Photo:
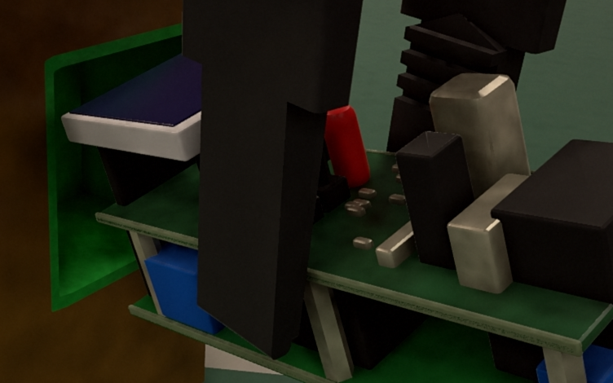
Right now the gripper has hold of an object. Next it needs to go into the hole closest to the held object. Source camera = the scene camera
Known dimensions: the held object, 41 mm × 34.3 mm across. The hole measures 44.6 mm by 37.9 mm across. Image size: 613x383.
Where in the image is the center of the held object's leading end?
(166, 175)

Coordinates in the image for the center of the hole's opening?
(128, 160)

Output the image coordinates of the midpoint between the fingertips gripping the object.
(345, 278)

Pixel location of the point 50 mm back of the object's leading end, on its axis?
(376, 216)

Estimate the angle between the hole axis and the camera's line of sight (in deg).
51 degrees

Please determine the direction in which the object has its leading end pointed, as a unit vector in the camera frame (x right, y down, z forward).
[-0.64, -0.08, 0.76]

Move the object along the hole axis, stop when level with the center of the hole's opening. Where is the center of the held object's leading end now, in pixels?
(127, 161)

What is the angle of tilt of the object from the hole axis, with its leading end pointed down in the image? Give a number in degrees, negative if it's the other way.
+5

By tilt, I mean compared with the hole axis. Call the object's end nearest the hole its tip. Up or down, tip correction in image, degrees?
Up 5°

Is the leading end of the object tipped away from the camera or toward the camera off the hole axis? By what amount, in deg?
Away, 15 degrees

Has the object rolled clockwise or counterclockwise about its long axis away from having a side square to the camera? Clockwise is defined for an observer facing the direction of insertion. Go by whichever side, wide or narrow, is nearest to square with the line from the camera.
Counterclockwise

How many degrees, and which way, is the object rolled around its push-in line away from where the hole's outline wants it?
13° counterclockwise.

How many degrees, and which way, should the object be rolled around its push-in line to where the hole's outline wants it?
13° clockwise.

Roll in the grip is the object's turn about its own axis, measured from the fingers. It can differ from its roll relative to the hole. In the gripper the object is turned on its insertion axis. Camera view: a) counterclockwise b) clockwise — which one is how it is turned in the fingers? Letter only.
a

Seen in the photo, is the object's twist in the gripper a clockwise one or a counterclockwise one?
It's a counterclockwise twist.
